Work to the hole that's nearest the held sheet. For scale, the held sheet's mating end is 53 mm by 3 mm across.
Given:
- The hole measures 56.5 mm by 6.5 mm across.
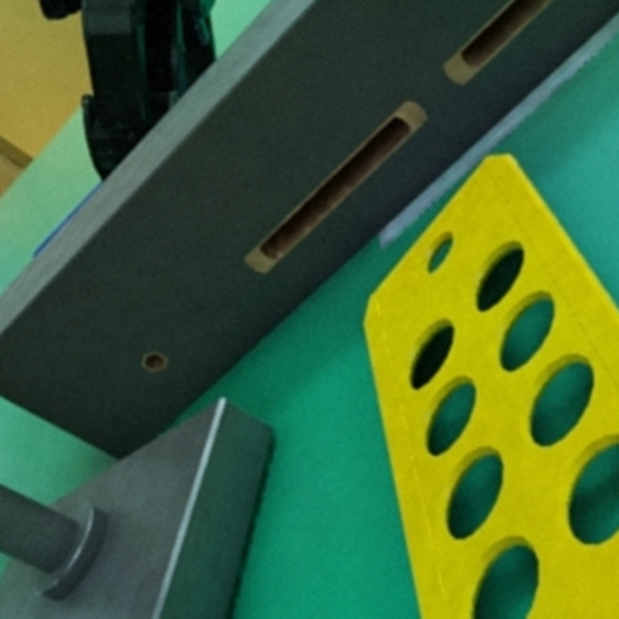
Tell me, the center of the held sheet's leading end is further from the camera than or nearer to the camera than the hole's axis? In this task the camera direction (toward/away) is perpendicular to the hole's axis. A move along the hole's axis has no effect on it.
nearer

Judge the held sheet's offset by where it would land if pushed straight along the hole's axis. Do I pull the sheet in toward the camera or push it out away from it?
Push it out away from the camera, 8.2 mm.

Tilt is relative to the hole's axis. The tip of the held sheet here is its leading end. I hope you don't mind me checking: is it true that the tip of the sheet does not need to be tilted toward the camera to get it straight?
No

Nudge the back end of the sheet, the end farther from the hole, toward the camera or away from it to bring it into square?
Away from it

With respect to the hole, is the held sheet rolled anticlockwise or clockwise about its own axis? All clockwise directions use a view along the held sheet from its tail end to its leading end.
anticlockwise

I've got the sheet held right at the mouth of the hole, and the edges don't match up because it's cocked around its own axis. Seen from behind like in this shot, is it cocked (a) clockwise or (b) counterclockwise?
b

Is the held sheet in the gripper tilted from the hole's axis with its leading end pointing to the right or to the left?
left

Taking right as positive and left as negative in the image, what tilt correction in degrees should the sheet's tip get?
3°

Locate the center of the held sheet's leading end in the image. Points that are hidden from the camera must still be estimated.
[431, 230]

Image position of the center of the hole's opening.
[333, 190]

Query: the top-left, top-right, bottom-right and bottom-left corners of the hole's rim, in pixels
[256, 249], [396, 114], [413, 129], [274, 262]

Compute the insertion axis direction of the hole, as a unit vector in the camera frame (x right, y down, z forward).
[-0.13, -0.55, 0.83]

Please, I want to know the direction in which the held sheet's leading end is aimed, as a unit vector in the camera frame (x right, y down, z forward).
[-0.17, -0.44, 0.88]

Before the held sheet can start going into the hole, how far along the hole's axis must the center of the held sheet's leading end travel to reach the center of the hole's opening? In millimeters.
39.9 mm

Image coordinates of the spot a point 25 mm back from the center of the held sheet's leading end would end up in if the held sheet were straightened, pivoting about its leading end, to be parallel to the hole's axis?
[444, 291]

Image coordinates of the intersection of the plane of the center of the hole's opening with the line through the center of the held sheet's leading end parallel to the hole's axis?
[414, 153]
